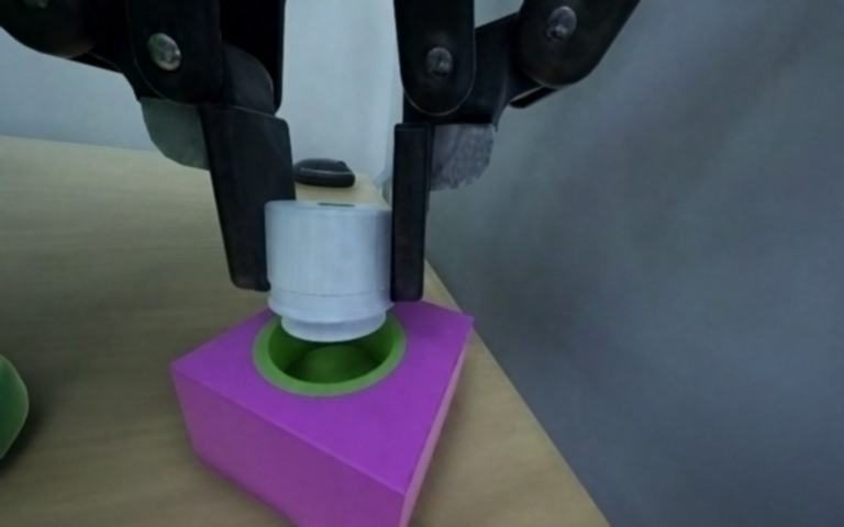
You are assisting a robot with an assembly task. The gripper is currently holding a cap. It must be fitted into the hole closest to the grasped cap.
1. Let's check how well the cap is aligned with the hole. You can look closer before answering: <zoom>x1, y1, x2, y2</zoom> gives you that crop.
<zoom>200, 150, 470, 420</zoom>
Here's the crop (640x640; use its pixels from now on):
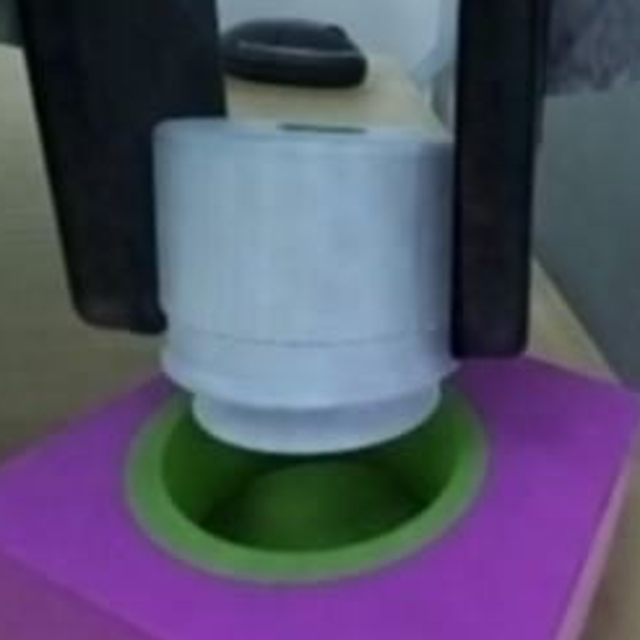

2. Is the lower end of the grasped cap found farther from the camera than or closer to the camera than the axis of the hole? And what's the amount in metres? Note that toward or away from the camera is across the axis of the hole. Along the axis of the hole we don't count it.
0.0006 m farther

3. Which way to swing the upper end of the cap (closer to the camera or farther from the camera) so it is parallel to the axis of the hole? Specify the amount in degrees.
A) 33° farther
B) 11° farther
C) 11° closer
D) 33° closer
C

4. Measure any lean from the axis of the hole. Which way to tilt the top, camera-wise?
Toward the camera.
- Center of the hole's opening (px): (320, 439)
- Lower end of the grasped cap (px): (322, 394)
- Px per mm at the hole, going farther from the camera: 5.8
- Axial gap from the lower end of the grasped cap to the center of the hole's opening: 0.0057 m
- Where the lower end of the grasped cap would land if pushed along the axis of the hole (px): (321, 436)
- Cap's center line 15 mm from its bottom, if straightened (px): (325, 272)
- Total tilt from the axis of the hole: 11°
